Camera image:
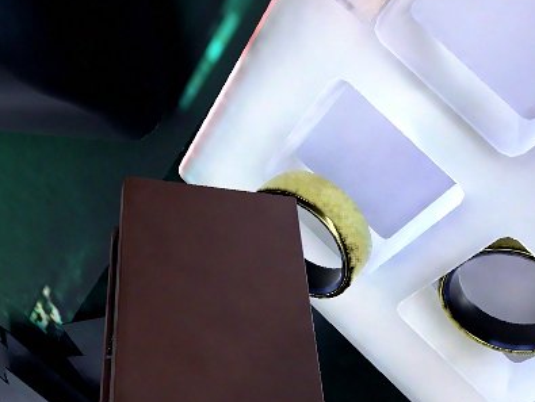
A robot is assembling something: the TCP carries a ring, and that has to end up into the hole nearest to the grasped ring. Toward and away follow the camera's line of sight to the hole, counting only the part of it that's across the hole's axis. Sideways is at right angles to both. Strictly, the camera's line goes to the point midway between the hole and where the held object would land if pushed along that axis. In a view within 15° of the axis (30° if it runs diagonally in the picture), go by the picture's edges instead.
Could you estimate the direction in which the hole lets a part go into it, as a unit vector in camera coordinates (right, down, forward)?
[0.54, -0.51, 0.67]

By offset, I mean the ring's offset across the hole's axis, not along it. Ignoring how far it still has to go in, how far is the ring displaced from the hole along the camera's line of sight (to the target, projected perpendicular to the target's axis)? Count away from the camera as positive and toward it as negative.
+9 mm

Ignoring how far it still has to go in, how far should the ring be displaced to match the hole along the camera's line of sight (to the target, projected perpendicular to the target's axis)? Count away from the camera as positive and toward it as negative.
-9 mm

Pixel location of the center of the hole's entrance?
(351, 185)

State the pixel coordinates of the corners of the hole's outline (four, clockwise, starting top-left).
(338, 73), (468, 194), (361, 277), (258, 178)

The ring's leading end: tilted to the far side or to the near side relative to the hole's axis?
near side

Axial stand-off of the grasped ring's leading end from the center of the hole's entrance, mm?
3 mm

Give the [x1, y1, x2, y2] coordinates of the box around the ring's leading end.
[264, 167, 374, 276]

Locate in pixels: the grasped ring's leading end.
(315, 224)

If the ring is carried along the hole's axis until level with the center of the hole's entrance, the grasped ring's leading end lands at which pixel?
(323, 216)

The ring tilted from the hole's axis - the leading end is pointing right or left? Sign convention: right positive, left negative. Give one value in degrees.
1

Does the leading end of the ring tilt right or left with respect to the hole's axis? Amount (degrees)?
1° right

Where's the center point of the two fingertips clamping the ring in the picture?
(199, 223)
